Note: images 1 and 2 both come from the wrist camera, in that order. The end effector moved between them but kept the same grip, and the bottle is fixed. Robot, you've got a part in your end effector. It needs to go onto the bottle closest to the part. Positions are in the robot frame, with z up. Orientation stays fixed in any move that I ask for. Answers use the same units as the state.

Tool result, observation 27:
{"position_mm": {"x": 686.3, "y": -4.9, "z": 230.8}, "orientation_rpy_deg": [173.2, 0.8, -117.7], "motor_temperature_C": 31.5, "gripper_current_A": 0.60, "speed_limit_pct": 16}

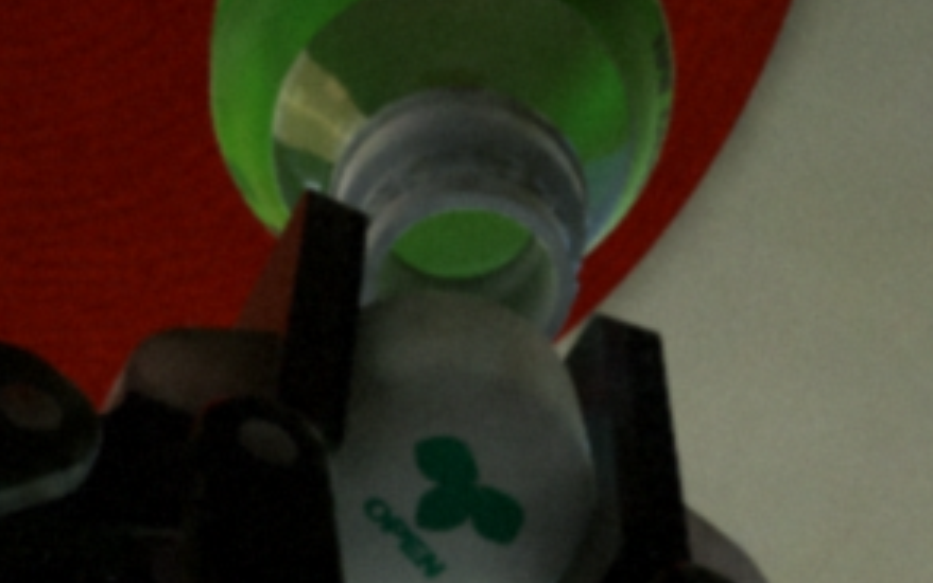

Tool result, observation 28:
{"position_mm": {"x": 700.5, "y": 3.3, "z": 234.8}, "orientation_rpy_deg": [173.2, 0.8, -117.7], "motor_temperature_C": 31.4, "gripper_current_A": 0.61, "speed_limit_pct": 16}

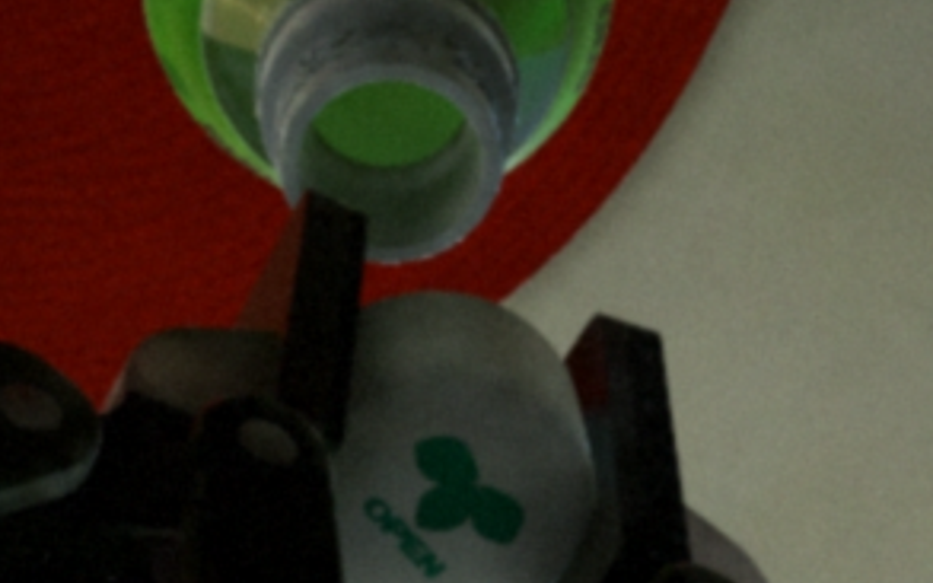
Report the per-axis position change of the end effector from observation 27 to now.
{"x": 14.2, "y": 8.2, "z": 4.0}
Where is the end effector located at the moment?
{"x": 700.5, "y": 3.3, "z": 234.8}
